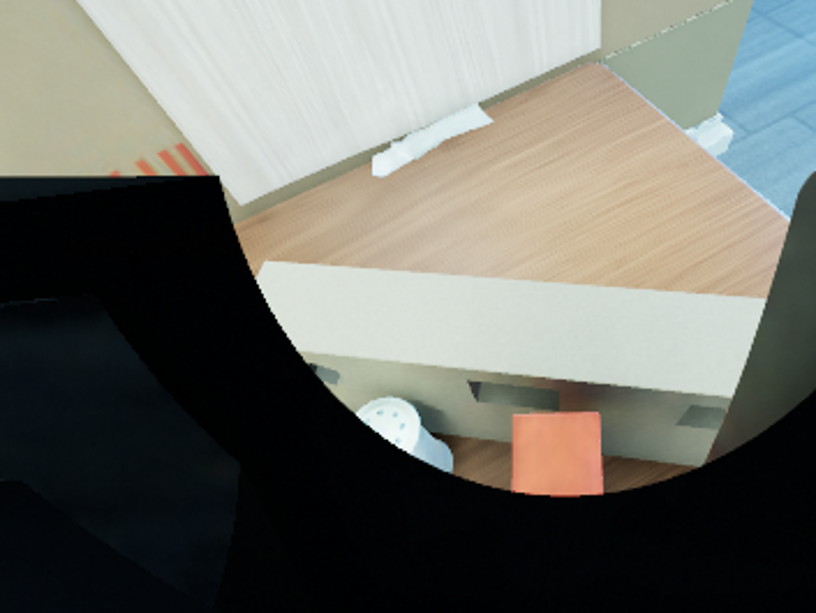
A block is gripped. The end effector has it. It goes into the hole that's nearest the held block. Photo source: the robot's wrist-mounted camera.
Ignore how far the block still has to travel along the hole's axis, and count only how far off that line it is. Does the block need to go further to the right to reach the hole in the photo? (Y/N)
N
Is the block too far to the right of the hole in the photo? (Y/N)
Y
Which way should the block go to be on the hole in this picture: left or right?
left
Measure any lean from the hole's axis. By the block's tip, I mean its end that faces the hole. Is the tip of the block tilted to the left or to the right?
The tip is tilted to the left.
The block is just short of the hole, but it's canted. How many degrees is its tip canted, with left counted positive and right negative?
+9.7°
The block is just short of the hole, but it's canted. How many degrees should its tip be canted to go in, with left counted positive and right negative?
-9.7°
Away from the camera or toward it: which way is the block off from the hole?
toward
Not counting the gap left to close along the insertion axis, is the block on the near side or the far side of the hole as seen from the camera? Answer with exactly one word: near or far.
near
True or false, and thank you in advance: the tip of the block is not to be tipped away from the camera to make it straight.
False
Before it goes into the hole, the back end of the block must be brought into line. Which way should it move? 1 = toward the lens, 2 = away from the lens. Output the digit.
1
